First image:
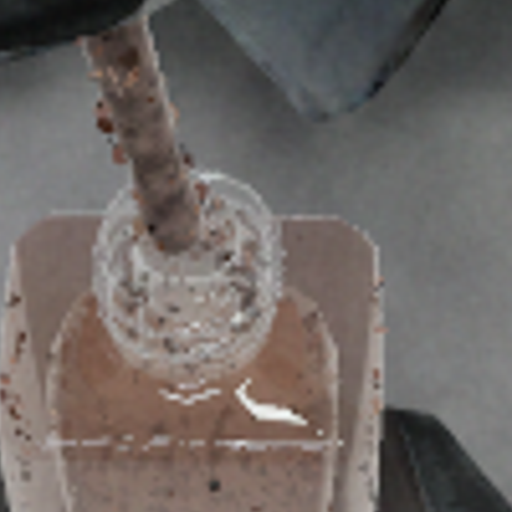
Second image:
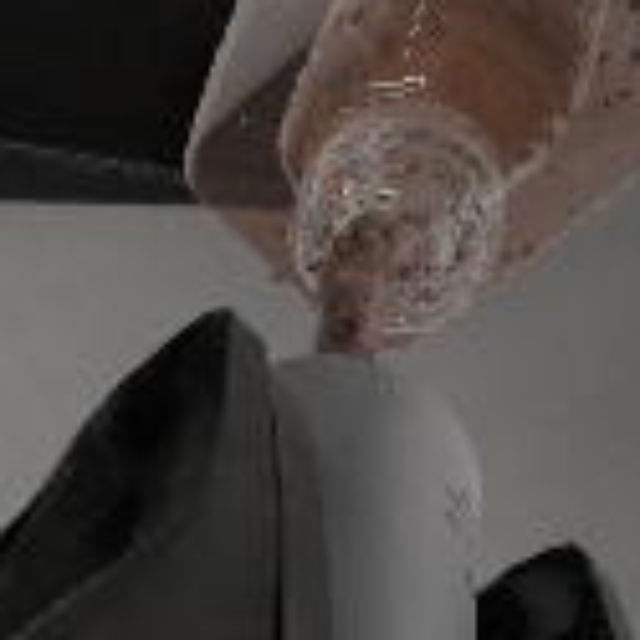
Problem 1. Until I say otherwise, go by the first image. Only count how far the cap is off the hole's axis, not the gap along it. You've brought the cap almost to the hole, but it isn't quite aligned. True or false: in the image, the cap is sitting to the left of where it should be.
True
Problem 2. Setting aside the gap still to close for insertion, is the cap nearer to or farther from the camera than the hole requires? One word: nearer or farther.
nearer
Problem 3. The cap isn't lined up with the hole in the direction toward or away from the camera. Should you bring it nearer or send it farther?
Farther
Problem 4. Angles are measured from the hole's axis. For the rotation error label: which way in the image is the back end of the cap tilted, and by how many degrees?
Left, 10°
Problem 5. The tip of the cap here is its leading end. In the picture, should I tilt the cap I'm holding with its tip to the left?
Yes
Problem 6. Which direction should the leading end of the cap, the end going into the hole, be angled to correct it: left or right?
left
